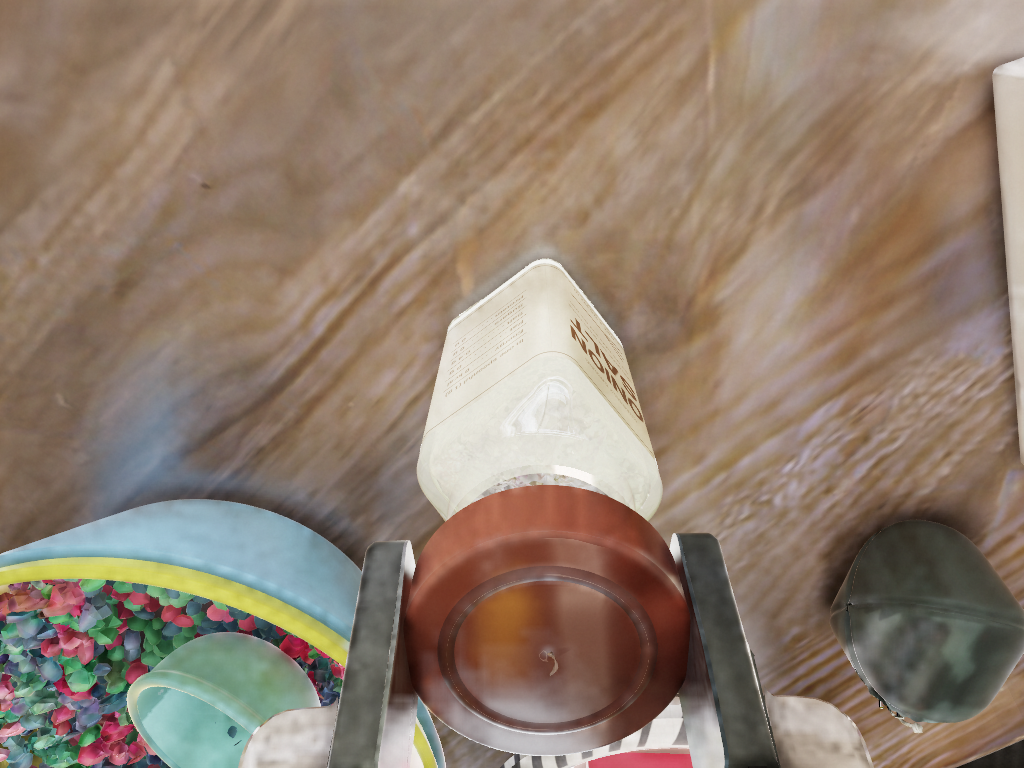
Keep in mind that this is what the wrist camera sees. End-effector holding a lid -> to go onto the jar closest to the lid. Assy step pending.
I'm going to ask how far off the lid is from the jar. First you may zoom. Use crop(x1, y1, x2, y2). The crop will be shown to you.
crop(410, 318, 860, 768)
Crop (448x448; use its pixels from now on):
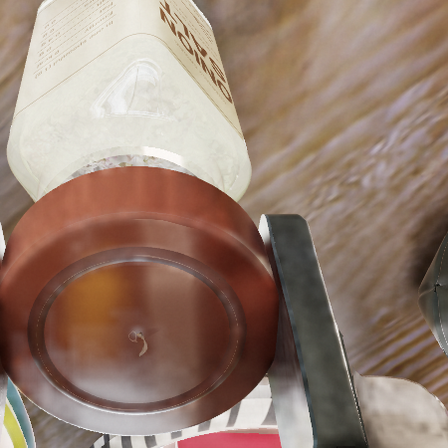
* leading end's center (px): (134, 279)
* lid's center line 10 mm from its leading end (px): (136, 323)
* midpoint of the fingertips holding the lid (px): (133, 238)
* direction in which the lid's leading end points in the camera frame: [0.01, -0.43, 0.90]
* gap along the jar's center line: 21.2 mm
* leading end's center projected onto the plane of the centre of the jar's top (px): (131, 202)
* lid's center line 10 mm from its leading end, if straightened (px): (136, 324)
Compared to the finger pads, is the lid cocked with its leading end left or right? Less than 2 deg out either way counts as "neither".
neither
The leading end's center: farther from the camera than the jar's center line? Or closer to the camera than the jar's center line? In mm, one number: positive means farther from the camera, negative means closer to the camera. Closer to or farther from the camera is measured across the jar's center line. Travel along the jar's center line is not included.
-6.3
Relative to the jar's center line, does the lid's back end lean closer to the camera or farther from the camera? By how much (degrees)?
closer, 1 deg
